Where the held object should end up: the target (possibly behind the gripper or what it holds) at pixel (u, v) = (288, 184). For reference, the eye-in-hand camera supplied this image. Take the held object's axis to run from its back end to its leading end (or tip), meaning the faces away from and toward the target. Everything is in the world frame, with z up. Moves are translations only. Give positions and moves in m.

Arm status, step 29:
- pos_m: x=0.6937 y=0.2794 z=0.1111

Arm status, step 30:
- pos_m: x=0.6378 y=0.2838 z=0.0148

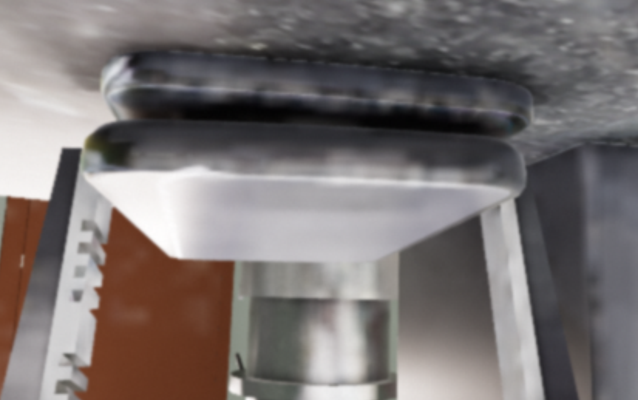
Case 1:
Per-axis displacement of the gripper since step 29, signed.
x=-0.0559 y=0.0044 z=-0.0963
